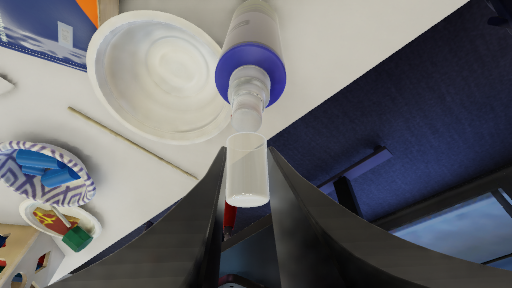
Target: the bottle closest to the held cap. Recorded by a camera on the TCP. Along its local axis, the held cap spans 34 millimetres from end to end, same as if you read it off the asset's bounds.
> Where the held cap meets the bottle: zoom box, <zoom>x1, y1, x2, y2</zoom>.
<zoom>180, 80, 320, 220</zoom>
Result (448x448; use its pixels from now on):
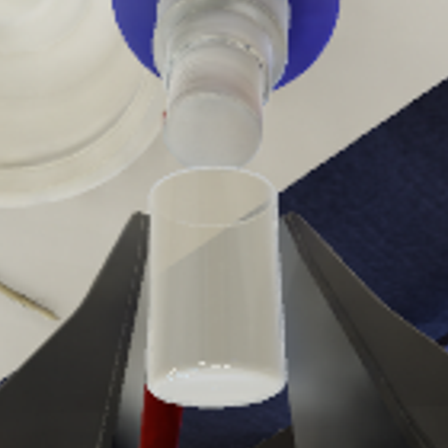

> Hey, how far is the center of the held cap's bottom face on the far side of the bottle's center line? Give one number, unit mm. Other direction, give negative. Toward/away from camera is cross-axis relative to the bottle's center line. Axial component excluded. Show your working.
Leading end at (213, 198), bottle at (212, 137)
Gap along the axis ≈ 6.2 mm
Pushed straight on, it lands at (214, 176)
Its miss has a component of 38.3 px to the far side
Scale that way ≈ 4.53 px/mm
Offset = 38.3 / 4.53 = 8.5 mm
Answer: 8.5

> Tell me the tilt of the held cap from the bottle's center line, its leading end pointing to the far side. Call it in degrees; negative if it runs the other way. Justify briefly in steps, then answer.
If it were straight, the held cap would be seen about 40° from end-on
It's seen about 62° from end-on
Its rear end leans 62 - 40 = 22° to the far side, so its leading end points to the near side
Answer: -22

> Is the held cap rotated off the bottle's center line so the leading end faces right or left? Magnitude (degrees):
5° left
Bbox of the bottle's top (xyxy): [162, 95, 261, 176]
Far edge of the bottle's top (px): (209, 176)
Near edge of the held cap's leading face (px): (218, 165)
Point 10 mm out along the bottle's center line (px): (209, 173)
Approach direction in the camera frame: [0.02, -0.65, 0.76]
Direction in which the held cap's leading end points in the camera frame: [-0.03, -0.88, 0.47]
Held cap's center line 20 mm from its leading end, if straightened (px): (206, 280)
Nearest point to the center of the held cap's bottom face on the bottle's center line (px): (210, 159)
